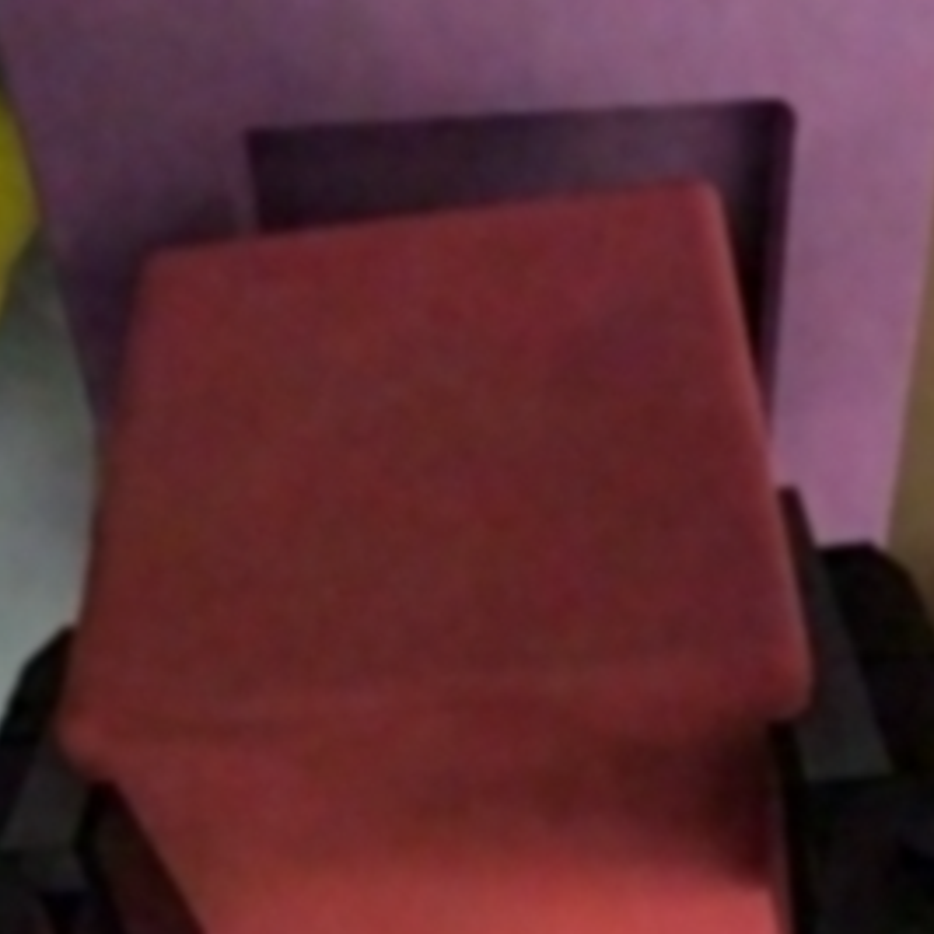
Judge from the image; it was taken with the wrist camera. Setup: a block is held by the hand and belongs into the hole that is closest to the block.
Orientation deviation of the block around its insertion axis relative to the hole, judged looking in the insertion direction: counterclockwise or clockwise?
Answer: counterclockwise
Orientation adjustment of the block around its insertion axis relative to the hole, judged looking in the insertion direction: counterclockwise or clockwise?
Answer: clockwise
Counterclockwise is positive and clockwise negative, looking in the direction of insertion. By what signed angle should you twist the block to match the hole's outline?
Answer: -5°
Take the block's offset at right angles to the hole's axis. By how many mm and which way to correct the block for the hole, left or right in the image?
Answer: 5.3 mm right
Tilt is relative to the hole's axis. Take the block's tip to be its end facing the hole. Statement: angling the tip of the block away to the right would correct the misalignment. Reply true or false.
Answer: true
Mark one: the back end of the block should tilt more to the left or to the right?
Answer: left
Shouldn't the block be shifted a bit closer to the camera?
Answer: Yes
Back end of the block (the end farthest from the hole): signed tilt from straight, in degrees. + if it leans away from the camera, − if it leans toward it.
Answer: 8°
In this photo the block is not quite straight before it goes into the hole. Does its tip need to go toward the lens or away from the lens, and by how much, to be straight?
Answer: Away from the lens, 8°
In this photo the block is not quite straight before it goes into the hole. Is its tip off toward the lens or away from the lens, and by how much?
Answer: Toward the lens, 8°
